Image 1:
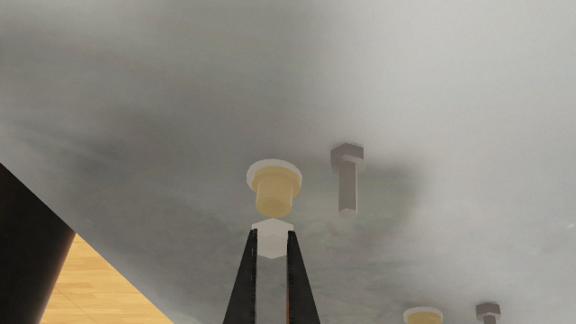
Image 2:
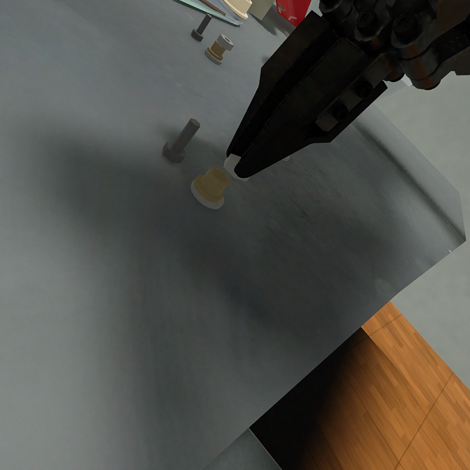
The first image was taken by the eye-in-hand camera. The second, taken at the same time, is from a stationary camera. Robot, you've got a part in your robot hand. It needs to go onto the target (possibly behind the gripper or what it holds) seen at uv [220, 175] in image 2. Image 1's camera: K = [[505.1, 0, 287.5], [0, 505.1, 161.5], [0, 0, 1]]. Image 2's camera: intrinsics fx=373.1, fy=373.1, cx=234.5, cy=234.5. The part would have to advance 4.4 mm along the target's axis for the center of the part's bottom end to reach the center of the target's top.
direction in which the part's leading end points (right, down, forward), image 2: [-0.55, 0.67, 0.50]
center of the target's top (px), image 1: [273, 207]
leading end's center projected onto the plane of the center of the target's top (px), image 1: [273, 217]
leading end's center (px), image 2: [235, 171]
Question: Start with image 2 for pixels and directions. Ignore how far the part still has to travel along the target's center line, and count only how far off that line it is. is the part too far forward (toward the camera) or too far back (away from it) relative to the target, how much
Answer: too far back, 4 mm
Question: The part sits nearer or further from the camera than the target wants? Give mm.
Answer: Further, 4 mm.
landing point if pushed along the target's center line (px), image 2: [229, 178]
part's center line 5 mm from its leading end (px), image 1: [272, 246]
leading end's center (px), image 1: [272, 231]
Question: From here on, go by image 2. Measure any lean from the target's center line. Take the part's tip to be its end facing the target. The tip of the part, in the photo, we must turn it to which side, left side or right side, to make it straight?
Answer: left
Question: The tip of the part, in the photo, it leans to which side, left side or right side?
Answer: right
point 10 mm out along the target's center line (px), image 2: [234, 158]
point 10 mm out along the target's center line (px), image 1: [269, 238]
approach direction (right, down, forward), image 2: [-0.60, 0.60, 0.53]
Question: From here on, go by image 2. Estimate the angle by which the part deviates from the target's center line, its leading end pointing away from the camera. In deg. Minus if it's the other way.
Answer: -3
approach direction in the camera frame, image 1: [0.08, -0.77, 0.64]
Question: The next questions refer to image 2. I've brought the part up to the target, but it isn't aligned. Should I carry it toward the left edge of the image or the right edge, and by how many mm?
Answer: The left edge, 4 mm
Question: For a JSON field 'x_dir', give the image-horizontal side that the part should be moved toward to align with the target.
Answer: left
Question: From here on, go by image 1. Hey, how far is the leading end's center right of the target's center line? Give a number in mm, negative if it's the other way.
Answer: 0
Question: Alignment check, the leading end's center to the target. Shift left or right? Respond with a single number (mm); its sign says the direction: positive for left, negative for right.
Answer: 0
